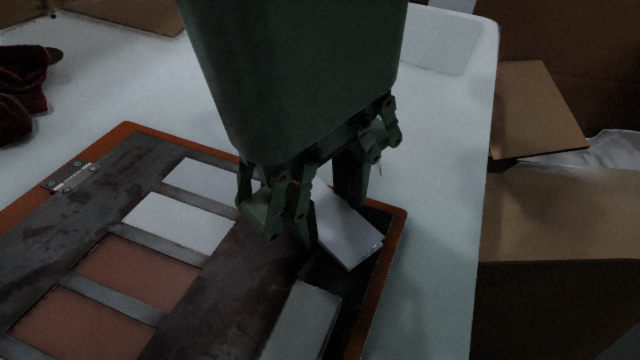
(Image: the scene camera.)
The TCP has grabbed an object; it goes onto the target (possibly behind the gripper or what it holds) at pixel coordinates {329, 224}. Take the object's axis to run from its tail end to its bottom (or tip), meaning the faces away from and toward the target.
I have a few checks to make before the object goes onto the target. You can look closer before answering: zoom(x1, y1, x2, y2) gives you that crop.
zoom(240, 160, 430, 350)
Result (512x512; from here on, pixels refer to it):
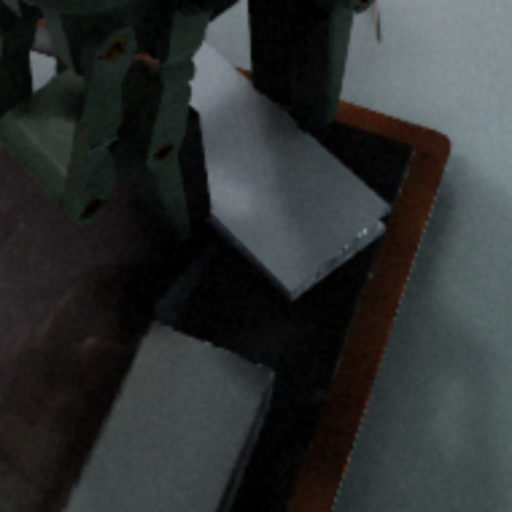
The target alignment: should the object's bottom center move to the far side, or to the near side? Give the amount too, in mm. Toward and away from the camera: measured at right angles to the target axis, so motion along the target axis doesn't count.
0.6 mm to the far side
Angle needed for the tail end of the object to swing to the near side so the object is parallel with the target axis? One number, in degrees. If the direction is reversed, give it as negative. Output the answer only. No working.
-12
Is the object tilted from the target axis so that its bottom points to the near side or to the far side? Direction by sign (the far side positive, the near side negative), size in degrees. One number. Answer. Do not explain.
+12
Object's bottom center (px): (243, 159)
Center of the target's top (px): (242, 172)
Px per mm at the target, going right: 3.6
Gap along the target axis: 6.1 mm
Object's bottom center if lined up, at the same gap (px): (244, 157)
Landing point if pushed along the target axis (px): (241, 174)
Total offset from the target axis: 0.7 mm
